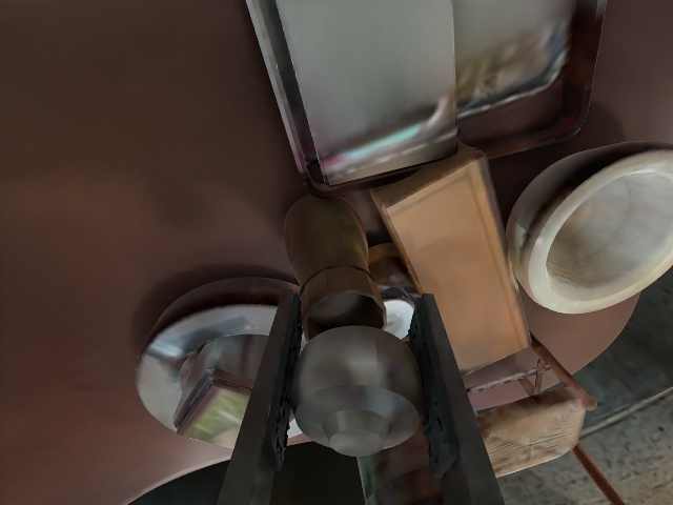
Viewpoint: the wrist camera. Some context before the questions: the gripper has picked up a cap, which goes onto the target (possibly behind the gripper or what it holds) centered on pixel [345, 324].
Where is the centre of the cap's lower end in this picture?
(356, 365)
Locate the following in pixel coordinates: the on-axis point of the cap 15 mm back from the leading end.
(356, 406)
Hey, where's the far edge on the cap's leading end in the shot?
(364, 399)
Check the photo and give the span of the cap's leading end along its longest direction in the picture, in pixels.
117
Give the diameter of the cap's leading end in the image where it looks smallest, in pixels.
74
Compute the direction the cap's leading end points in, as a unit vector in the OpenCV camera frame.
[0.05, -0.55, 0.83]
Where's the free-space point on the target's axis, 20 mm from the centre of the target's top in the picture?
(354, 362)
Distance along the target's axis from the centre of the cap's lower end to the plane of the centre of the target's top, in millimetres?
24.1 mm
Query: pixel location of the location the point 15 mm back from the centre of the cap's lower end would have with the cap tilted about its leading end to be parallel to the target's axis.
(365, 404)
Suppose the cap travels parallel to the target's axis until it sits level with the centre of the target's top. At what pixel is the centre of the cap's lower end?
(345, 319)
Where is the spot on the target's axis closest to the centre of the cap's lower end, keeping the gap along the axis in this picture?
(356, 371)
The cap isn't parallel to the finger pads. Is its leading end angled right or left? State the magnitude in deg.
0°
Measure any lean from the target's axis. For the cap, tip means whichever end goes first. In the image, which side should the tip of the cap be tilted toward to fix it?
Left
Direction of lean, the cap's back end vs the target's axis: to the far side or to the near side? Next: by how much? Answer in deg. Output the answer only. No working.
1° to the far side
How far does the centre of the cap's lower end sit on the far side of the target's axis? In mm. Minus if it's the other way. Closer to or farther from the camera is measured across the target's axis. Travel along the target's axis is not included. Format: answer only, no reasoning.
-2.9
